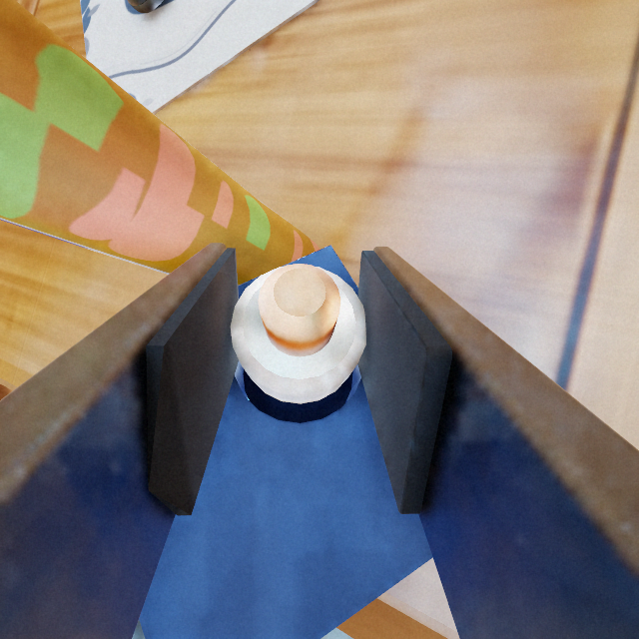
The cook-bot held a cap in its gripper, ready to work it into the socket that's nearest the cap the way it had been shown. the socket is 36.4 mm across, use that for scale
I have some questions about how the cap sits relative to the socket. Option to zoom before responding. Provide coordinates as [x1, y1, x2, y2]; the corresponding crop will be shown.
[210, 230, 480, 500]
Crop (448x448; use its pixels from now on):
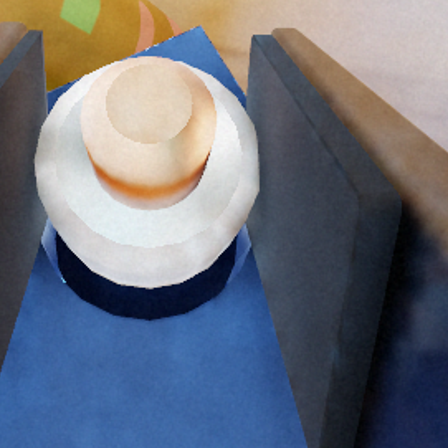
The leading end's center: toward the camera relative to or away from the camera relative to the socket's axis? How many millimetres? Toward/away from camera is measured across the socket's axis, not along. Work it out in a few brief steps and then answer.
Leading end at [149, 191], socket at [148, 207]
Gap along the axis ≈ 3.9 mm
Pushed straight in, it lands at [148, 198]
Its miss has a component of 9.2 px away from the camera
Scale that way ≈ 5.69 px/mm
Offset = 9.2 / 5.69 = 1.6 mm
So: away, 1.6 mm
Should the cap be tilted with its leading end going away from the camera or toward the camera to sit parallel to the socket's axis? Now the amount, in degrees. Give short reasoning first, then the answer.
Leading end at [149, 191]
30 mm back along its center line: [149, 124]
If it were straight, that would be at [152, 114]
The difference has a component of 10.2 px toward the camera
At about 7.79 px/mm, that's 10.2 / 7.79 = 1.3 mm
Its rear end leans asin(1.3 / 30) = 2° that way, so its leading end points away from the camera
So: toward, 2°
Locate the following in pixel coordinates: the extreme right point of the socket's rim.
[256, 212]
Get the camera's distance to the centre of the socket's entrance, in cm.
10.2 cm
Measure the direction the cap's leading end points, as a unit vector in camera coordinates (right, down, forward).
[-0.05, 0.33, 0.94]
